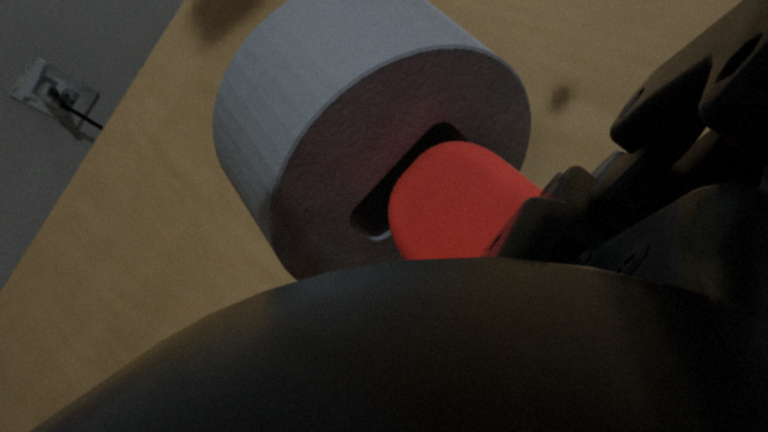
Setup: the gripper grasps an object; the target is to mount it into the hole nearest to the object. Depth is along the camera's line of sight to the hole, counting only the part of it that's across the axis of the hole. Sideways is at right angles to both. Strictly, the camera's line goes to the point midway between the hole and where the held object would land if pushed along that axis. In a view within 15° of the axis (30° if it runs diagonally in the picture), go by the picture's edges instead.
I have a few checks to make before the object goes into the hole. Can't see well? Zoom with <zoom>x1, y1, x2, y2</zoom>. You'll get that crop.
<zoom>260, 20, 530, 290</zoom>
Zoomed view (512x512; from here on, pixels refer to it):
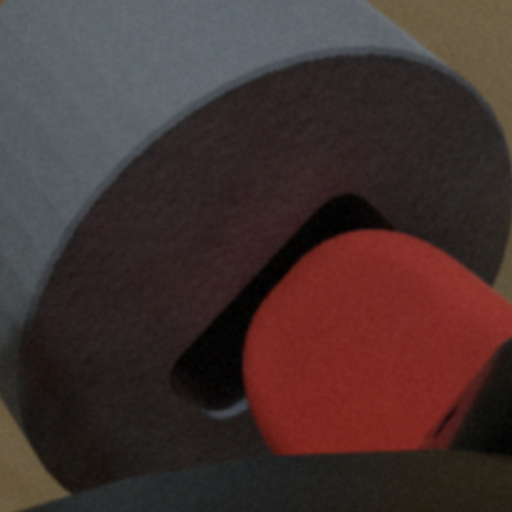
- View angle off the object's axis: 50°

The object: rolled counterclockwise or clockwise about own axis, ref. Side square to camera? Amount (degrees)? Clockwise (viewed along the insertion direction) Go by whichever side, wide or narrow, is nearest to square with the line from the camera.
6° counterclockwise
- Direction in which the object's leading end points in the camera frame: [-0.49, -0.59, 0.64]

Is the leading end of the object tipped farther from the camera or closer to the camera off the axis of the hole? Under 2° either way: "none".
none
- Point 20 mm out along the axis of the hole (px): (360,395)

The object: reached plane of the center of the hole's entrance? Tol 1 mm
Yes
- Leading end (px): (307,294)
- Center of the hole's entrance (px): (284,310)
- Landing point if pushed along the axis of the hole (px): (305,292)

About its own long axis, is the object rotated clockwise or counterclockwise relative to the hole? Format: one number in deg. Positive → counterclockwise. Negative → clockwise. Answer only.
+1
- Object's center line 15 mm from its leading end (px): (365,355)
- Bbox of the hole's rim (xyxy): [169, 195, 396, 417]
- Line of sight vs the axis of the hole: 49°

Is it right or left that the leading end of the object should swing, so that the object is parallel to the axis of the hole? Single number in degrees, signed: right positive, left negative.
0
